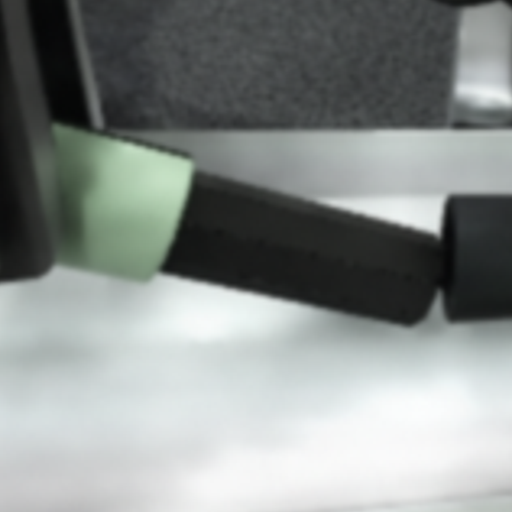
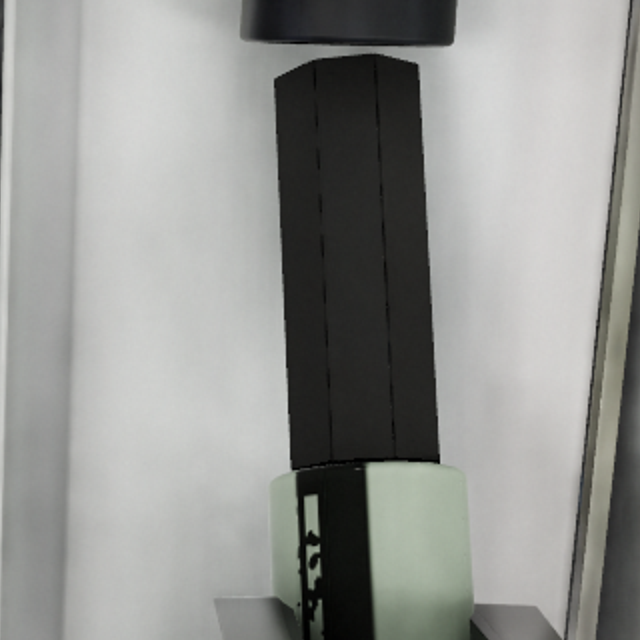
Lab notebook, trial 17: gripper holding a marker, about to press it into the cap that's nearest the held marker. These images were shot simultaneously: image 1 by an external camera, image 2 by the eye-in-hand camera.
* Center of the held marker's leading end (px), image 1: (423, 280)
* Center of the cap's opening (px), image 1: (447, 258)
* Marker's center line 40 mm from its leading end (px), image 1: (143, 212)
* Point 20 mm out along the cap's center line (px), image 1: (307, 262)
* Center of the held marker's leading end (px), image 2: (346, 81)
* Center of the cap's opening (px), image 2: (345, 44)
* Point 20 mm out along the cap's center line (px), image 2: (329, 268)
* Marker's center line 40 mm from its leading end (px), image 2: (367, 514)
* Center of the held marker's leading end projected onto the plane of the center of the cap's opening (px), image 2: (349, 44)
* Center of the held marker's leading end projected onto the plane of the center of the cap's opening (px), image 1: (446, 279)
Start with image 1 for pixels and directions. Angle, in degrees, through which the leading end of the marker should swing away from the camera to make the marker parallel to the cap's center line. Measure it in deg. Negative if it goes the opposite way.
-16
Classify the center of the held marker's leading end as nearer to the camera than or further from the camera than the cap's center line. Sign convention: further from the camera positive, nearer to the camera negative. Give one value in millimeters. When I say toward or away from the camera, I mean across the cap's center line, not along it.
1.3
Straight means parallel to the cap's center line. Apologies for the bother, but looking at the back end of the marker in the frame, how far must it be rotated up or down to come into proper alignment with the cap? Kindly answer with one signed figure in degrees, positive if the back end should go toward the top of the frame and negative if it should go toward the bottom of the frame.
-15°
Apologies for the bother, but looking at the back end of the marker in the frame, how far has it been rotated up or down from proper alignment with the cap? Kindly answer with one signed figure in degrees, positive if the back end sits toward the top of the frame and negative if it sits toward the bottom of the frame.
+15°
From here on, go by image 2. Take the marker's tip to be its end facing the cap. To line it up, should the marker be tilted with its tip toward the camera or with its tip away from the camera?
Tilt it 21° with its tip toward the camera.
